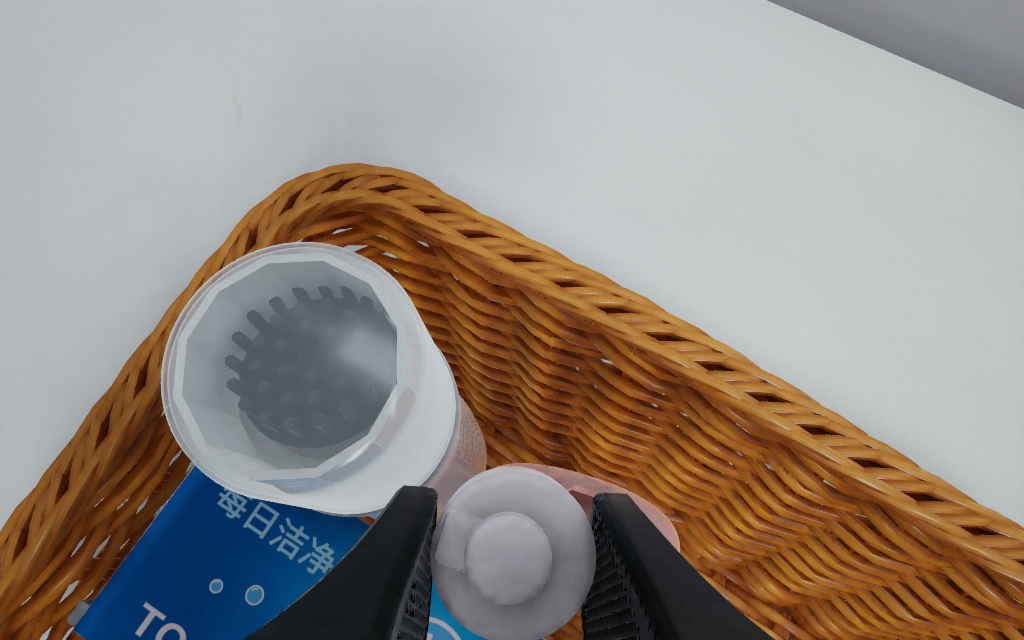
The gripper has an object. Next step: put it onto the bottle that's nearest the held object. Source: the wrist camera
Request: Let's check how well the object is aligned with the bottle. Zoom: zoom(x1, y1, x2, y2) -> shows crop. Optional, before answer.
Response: zoom(330, 240, 730, 640)
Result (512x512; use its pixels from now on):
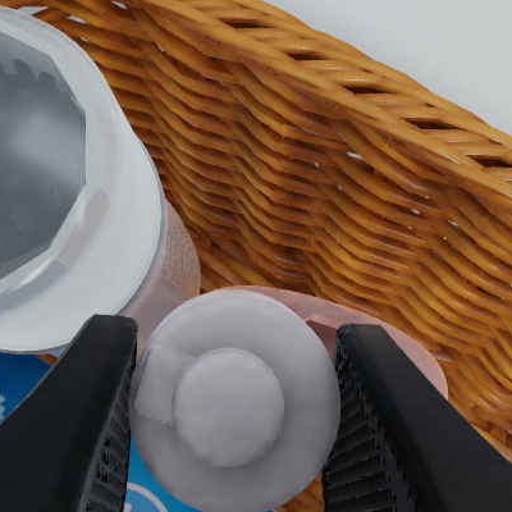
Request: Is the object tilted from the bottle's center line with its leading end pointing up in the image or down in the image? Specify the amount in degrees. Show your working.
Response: Leading end at [232, 385]
10 mm back along its center line: [234, 399]
If it were straight, that would be at [230, 385]
The difference has a component of 13.4 px down in the image
At about 8.55 px/mm, that's 13.4 / 8.55 = 1.6 mm
Its tail end leans asin(1.6 / 10) = 9° that way, so its leading end points up in the image
Answer: up, 9°
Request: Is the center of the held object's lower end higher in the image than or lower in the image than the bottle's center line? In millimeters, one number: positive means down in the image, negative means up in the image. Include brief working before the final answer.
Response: Leading end at [232, 385], bottle at [321, 373]
Gap along the axis ≈ 13.9 mm
Pushed straight on, it lands at [234, 385]
Its miss has a component of 11.2 px down in the image
Scale that way ≈ 7.04 px/mm
Offset = 11.2 / 7.04 = 1.6 mm
Answer: 1.6
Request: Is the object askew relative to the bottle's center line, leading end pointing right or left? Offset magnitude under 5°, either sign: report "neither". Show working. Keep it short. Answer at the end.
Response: Leading end at [232, 385]
10 mm back along its center line: [234, 399]
If it were straight, that would be at [230, 385]
The difference has a component of 3.9 px right
At about 8.13 px/mm, that's 3.9 / 8.13 = 0.5 mm
Its tail end leans asin(0.5 / 10) = 3° that way, so its leading end points left
Answer: neither
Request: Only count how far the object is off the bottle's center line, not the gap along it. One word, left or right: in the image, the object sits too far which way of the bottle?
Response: left
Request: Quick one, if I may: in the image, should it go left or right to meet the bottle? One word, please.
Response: right
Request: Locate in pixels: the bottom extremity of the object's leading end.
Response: [231, 485]
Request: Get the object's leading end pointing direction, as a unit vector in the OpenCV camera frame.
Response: [-0.03, 0.14, 0.99]
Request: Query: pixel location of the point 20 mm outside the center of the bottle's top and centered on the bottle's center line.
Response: [332, 372]
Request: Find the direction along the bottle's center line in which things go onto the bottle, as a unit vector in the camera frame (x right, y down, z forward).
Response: [0.02, 0.30, 0.95]
